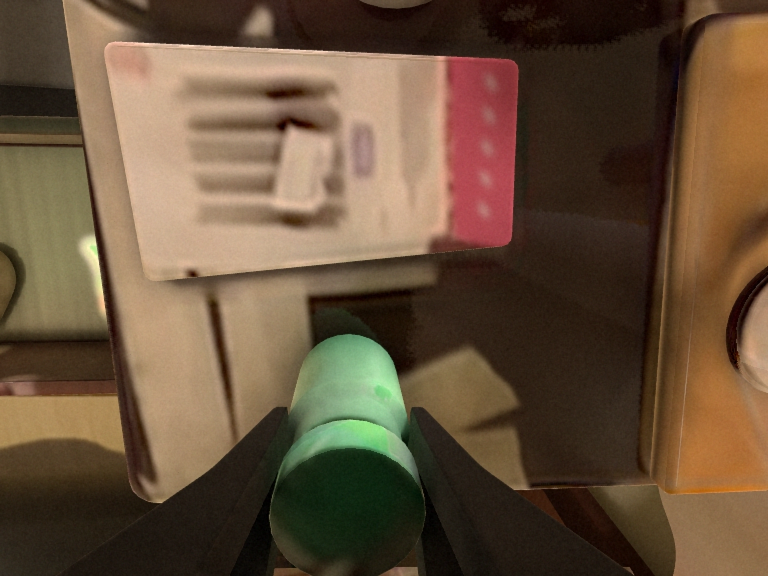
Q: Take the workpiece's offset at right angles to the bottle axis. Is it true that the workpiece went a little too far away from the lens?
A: Yes
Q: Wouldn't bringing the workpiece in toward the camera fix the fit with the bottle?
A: Yes
